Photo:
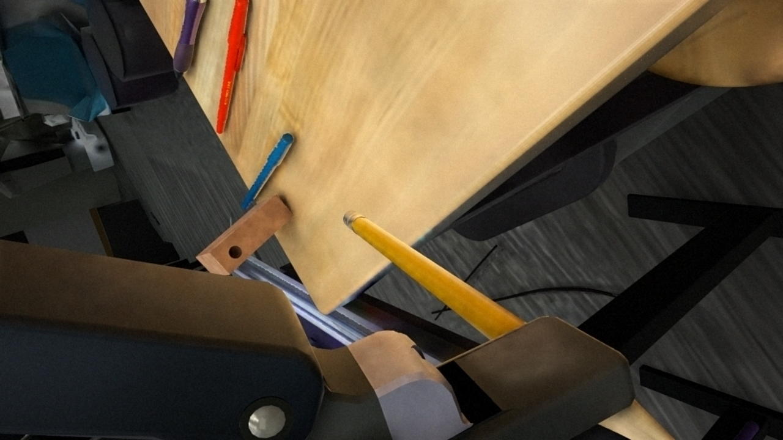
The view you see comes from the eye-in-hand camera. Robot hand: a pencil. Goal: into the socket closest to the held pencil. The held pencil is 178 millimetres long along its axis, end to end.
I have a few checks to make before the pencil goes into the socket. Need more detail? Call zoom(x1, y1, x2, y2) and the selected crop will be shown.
zoom(190, 90, 450, 350)
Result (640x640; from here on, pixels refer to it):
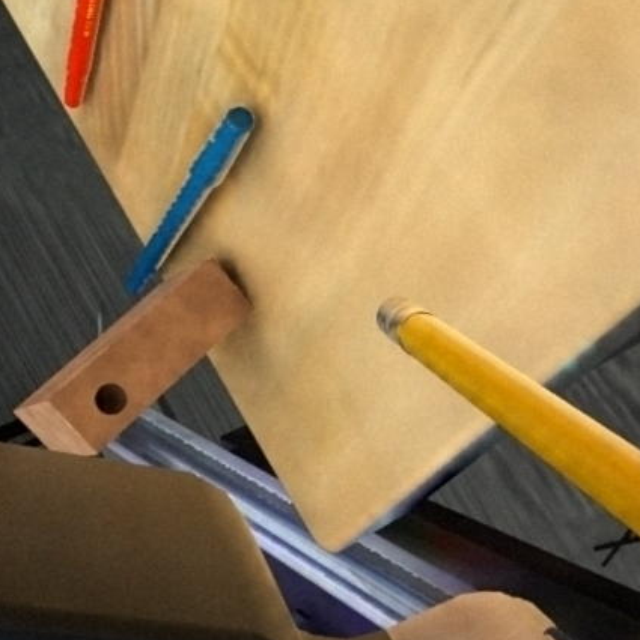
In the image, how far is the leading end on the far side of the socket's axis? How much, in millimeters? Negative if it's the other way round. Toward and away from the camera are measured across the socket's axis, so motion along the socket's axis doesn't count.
3
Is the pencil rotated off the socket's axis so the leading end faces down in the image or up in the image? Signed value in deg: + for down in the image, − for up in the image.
-14
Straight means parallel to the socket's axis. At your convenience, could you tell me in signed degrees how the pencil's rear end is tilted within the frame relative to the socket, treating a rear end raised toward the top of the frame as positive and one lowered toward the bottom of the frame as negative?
-14°
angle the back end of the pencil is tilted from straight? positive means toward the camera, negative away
+16°
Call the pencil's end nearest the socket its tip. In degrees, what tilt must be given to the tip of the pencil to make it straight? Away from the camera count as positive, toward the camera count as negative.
-16°
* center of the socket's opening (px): (111, 399)
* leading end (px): (397, 317)
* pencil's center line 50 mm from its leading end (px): (487, 381)
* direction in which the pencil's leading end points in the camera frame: [-0.33, -0.19, 0.93]
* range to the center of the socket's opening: 40.2 cm
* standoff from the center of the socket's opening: 181 mm
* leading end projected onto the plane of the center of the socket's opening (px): (120, 393)
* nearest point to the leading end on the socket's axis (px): (384, 326)
